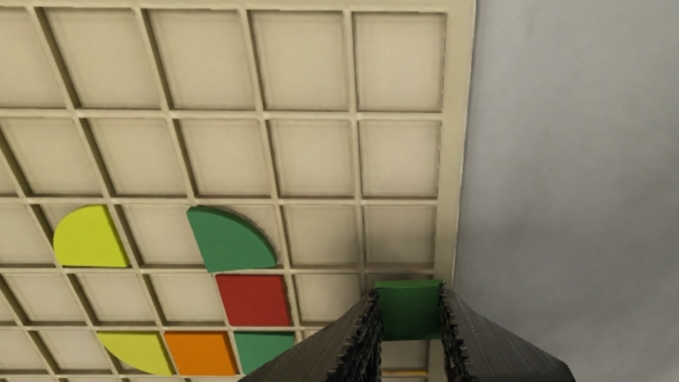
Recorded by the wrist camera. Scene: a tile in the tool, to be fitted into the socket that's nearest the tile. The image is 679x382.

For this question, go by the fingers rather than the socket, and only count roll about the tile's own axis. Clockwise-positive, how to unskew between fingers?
-1.8°
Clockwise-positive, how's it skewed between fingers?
+1.8°
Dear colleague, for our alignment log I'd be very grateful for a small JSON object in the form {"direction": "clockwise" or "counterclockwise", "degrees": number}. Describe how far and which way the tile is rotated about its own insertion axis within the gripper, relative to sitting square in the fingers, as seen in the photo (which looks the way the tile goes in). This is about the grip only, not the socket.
{"direction": "clockwise", "degrees": 1.8}
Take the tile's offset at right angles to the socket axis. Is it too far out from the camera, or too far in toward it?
Too far in toward the camera, 5.6 mm.
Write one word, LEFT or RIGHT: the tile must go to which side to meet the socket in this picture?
LEFT
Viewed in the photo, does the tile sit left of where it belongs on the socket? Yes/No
No
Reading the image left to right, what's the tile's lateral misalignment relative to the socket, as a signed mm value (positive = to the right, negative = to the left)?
+4.5 mm
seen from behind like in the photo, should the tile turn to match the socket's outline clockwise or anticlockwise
clockwise
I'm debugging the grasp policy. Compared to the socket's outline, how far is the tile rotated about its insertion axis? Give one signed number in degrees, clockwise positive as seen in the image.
-2.5°
